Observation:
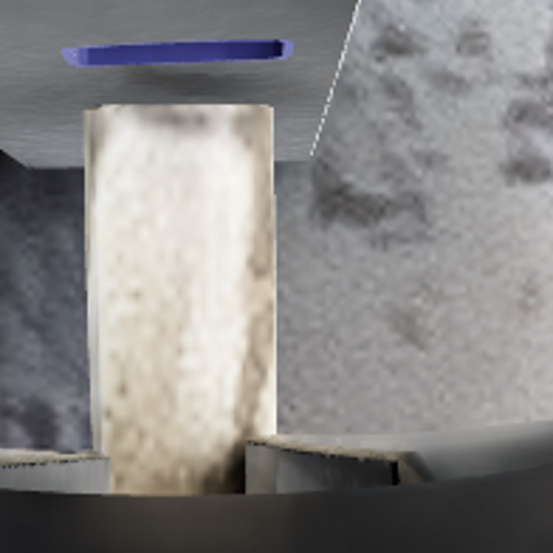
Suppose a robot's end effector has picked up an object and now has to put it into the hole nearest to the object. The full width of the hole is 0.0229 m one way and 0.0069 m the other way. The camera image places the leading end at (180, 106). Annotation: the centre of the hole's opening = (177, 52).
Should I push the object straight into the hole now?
No. Tilt the object's back end 13° toward the camera, pivoting on its leading end. Turn it 23° counterclockwise, as seen from its back end. Shift the object 8.4 mm toward the camera. Then guide it straight in.

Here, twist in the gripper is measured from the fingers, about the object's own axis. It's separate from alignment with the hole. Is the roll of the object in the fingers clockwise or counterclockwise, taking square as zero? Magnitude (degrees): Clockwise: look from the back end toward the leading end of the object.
clockwise, 18°
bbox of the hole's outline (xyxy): [71, 40, 283, 65]
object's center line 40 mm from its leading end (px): (186, 434)
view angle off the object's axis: 88°
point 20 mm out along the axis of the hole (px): (179, 238)
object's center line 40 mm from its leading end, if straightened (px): (185, 454)
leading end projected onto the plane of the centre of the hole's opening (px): (179, 74)
